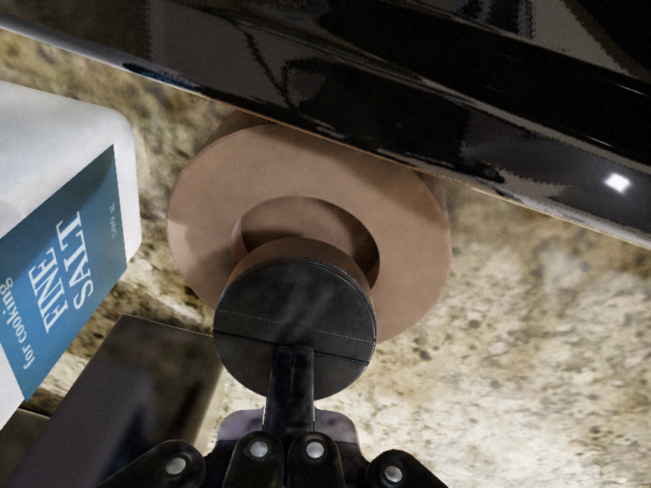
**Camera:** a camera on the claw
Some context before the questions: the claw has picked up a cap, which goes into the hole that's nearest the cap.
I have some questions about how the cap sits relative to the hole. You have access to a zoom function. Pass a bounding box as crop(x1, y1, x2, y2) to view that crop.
crop(140, 140, 440, 440)
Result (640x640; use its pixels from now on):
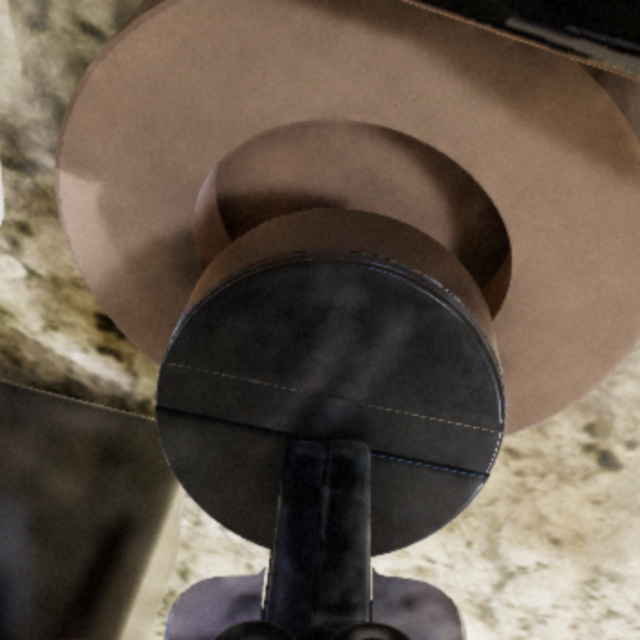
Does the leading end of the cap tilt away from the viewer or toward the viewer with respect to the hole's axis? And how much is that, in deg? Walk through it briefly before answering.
Leading end at (338, 352)
20 mm back along its center line: (330, 416)
If it were straight, that would be at (314, 443)
The difference has a component of 24.4 px toward the viewer
At about 3.99 px/mm, that's 24.4 / 3.99 = 6.1 mm
Its rear end leans asin(6.1 / 20) = 18° that way, so its leading end points away from the viewer
Answer: away, 18°
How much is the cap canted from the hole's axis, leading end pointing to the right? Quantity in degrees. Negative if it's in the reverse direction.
-4
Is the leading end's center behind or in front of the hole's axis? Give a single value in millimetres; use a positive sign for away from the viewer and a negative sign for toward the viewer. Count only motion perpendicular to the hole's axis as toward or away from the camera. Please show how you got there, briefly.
Leading end at (338, 352), hole at (350, 257)
Gap along the axis ≈ 8.7 mm
Pushed straight in, it lands at (347, 318)
Its miss has a component of 59.5 px away from the viewer
Scale that way ≈ 4.07 px/mm
Offset = 59.5 / 4.07 = 14.6 mm
Answer: 14.6
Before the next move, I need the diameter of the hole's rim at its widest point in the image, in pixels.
324 px
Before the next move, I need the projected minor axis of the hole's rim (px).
242 px
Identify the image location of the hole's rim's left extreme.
(193, 214)
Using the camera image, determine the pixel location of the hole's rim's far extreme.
(321, 363)
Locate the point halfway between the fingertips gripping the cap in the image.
(322, 487)
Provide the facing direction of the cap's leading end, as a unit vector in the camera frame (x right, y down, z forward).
[0.01, -0.37, 0.93]
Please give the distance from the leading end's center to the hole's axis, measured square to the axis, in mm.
14.8 mm
